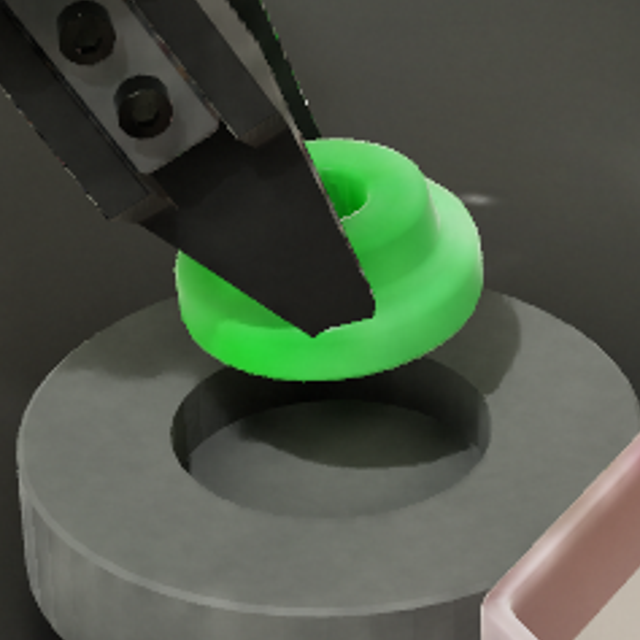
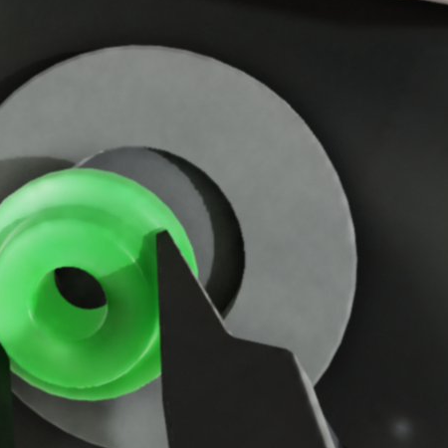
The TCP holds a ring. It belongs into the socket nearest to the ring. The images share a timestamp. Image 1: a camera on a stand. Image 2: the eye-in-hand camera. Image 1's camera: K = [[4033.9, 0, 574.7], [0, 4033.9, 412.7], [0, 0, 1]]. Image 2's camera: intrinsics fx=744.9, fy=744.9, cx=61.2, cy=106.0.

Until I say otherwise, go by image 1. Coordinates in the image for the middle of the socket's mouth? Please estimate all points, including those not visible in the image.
[331, 427]
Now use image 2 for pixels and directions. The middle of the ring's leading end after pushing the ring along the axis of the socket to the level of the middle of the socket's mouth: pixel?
[107, 256]
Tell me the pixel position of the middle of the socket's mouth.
[135, 251]
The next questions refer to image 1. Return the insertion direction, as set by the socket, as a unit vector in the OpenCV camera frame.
[0.00, 0.84, 0.55]
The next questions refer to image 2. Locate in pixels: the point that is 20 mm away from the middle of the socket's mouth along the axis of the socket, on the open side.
[108, 281]
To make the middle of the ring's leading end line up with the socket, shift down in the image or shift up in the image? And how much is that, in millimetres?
Up, 1.0 mm
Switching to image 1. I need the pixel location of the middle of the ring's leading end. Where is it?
[332, 294]
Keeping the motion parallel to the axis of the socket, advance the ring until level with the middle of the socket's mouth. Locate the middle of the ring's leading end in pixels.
[335, 403]
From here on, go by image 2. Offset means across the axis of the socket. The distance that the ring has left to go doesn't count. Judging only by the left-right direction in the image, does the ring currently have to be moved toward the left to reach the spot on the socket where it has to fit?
No
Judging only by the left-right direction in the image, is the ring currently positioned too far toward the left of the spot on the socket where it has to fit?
Yes
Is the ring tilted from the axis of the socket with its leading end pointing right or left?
Left
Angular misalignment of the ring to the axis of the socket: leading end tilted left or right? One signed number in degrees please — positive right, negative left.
-4
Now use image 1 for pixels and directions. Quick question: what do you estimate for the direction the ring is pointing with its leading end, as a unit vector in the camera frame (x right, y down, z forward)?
[0.06, 0.80, 0.59]
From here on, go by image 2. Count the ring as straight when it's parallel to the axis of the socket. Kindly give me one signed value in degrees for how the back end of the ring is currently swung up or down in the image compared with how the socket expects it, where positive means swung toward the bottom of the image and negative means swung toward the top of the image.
+3°
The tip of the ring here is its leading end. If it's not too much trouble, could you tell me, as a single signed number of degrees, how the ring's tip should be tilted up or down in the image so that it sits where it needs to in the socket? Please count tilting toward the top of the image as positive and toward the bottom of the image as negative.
-3°
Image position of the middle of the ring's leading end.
[86, 276]
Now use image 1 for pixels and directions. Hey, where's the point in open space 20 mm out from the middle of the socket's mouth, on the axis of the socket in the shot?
[326, 270]
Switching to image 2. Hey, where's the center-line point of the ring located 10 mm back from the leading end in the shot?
[73, 298]
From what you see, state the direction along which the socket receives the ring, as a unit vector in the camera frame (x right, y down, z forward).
[0.29, -0.02, 0.96]
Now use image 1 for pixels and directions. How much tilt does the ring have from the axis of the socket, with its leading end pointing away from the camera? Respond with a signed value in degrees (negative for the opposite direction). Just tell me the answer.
3
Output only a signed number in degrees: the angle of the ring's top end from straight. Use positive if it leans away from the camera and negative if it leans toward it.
-3
